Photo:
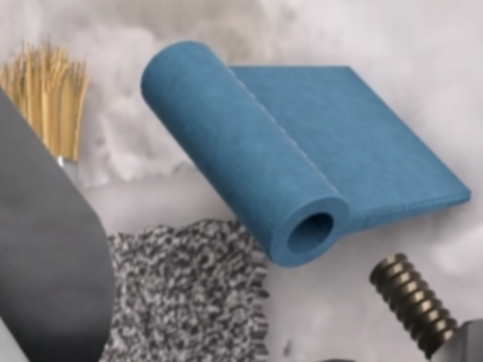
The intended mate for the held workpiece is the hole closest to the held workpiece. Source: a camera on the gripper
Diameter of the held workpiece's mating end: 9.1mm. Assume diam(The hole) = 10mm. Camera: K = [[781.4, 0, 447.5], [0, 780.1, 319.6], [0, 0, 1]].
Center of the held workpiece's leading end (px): [389, 270]
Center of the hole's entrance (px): [310, 233]
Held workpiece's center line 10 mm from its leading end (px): [418, 308]
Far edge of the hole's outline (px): [320, 244]
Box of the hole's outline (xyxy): [287, 212, 333, 253]
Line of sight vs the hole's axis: 58°
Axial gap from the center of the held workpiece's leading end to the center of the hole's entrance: 13.5 mm
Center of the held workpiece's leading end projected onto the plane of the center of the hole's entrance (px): [346, 221]

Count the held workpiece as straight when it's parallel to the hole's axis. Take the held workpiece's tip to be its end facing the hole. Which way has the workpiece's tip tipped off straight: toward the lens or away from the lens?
Away from the lens, by 5°.

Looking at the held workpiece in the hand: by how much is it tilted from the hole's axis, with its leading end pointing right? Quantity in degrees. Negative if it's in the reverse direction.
4

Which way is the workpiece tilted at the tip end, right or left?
Right

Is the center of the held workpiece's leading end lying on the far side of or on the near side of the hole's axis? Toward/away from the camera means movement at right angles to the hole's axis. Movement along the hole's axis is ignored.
Far side

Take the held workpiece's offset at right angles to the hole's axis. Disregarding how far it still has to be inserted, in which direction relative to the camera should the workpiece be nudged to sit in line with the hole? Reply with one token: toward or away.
toward
